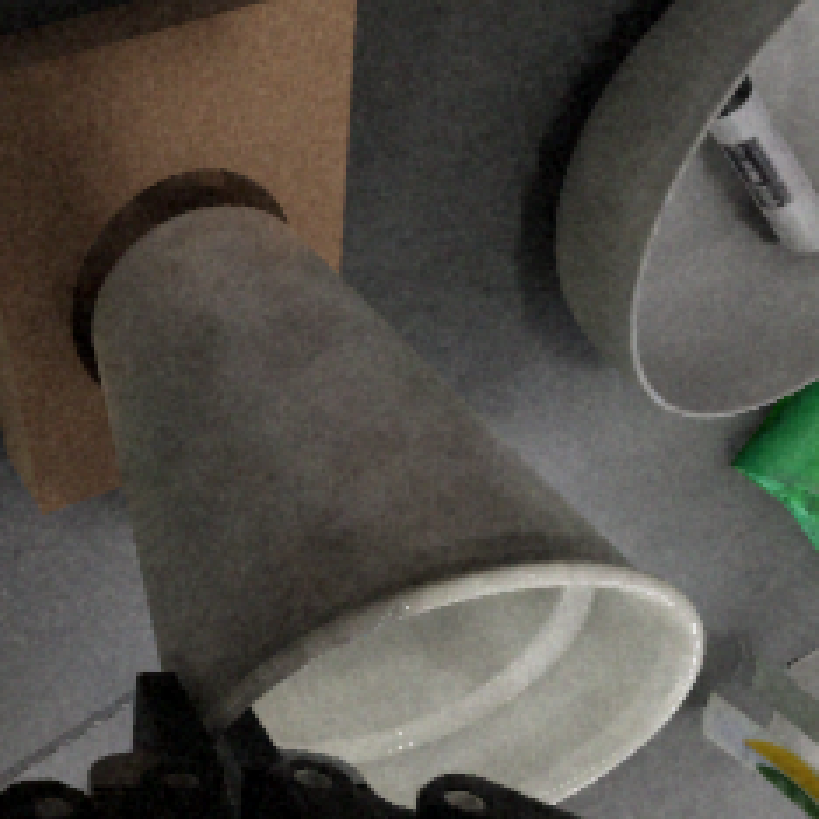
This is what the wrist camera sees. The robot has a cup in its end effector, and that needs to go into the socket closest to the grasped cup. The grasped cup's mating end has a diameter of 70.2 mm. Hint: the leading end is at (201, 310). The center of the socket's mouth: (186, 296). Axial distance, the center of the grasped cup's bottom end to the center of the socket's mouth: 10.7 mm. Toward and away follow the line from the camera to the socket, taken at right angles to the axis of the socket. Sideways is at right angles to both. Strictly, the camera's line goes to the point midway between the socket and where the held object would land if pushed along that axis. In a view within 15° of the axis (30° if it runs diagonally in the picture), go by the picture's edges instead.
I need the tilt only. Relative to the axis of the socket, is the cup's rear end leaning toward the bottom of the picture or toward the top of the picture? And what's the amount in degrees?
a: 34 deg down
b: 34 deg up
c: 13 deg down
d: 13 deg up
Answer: c

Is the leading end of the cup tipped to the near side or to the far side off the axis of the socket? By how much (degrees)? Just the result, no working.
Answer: 3 deg to the far side

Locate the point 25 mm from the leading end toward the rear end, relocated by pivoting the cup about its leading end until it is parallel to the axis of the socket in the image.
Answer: (245, 346)

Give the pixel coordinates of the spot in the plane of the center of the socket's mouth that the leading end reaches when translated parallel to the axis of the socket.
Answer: (184, 296)
